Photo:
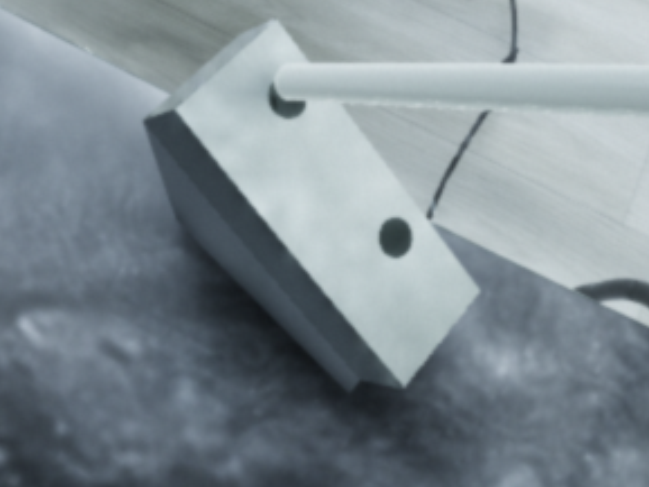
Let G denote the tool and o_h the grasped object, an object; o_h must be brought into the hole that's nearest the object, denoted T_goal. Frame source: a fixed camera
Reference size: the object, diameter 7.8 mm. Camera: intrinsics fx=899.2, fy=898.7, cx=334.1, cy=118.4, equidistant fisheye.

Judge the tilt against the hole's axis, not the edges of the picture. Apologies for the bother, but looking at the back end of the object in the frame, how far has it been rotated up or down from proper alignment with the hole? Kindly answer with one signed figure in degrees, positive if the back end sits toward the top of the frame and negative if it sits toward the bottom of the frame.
-11°
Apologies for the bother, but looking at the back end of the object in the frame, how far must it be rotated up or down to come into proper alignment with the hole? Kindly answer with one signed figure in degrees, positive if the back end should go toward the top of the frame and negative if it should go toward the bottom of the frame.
+11°
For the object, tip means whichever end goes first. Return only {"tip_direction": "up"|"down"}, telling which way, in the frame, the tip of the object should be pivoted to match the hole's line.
{"tip_direction": "down"}
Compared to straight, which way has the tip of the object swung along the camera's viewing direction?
Toward the camera
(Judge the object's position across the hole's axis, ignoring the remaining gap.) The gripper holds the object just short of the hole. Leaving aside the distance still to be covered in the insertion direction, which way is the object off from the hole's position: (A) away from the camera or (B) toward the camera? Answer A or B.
B
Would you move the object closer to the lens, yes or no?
No
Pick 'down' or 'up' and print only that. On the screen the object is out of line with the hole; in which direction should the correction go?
down
